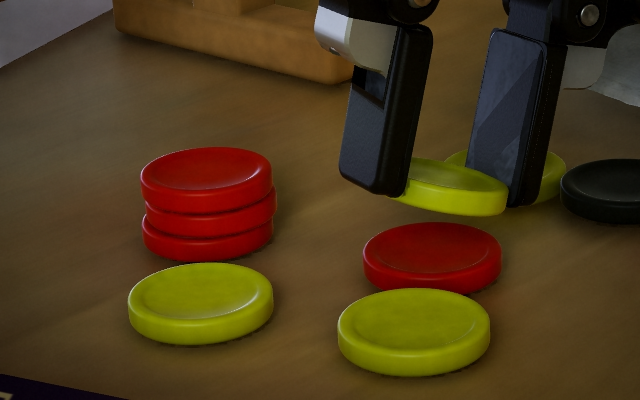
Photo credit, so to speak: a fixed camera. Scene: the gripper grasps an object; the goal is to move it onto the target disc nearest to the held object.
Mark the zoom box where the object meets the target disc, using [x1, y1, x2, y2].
[340, 70, 600, 330]
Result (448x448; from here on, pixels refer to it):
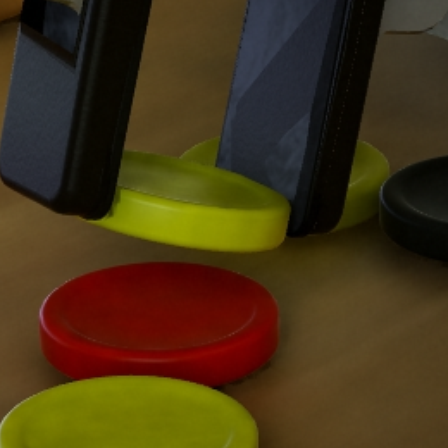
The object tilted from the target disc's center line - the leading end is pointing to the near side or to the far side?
near side
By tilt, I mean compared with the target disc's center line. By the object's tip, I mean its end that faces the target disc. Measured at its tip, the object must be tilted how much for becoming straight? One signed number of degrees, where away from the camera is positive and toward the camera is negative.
+10°
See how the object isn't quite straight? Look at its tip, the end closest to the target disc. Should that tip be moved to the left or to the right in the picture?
Right
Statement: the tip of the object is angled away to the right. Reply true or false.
false
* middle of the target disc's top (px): (158, 305)
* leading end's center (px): (163, 219)
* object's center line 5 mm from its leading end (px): (171, 182)
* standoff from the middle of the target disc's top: 12.2 mm
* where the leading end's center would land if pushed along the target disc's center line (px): (165, 305)
